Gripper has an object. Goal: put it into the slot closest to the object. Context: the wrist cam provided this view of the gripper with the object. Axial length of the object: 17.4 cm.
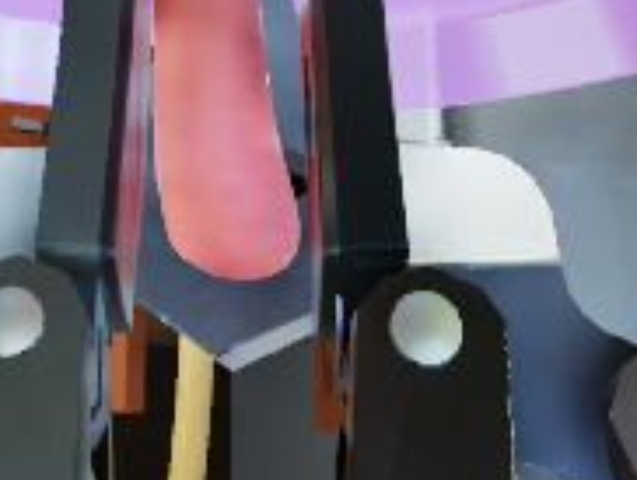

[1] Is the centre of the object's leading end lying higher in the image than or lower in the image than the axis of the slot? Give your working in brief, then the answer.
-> Leading end at [234, 273], slot at [231, 170]
Gap along the axis ≈ 0.7 mm
Pushed straight in, it lands at [235, 273]
Its miss has a component of 103.1 px down in the image
Scale that way ≈ 6.61 px/mm
Offset = 103.1 / 6.61 = 15.6 mm
Final answer: lower
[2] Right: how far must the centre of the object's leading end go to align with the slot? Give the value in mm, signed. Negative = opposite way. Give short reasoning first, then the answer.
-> Leading end at [234, 273], slot at [231, 170]
Gap along the axis ≈ 0.7 mm
Pushed straight in, it lands at [235, 273]
Its miss has a component of 2.7 px right
Scale that way ≈ 6.48 px/mm
Offset = 2.7 / 6.48 = 0.4 mm
Final answer: -0.4
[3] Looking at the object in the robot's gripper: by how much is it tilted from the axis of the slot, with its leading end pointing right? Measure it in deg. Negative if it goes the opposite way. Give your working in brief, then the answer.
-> Leading end at [234, 273]
50 mm back along its center line: [228, 115]
If it were straight, that would be at [197, 219]
The difference has a component of 30.1 px right
At about 8.35 px/mm, that's 30.1 / 8.35 = 3.6 mm
Its tail end leans asin(3.6 / 50) = 4° that way, so its leading end points left
Final answer: -4
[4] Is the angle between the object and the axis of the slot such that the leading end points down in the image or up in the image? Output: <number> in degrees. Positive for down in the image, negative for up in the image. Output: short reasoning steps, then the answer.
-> Leading end at [234, 273]
50 mm back along its center line: [228, 115]
If it were straight, that would be at [197, 219]
The difference has a component of 105.9 px up in the image
At about 8.4 px/mm, that's 105.9 / 8.4 = 12.6 mm
Its tail end leans asin(12.6 / 50) = 15° that way, so its leading end points down in the image
Final answer: 15
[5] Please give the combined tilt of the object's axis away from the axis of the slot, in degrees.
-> 15°
